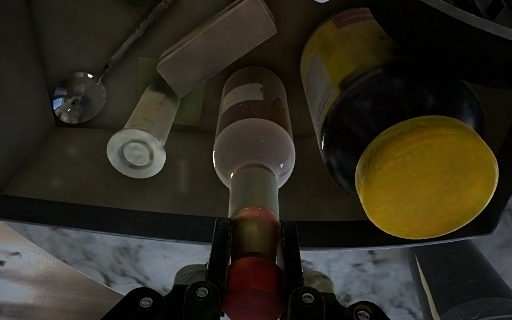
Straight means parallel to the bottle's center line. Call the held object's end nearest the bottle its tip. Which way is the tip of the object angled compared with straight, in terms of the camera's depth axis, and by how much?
Toward the camera, 2.7°
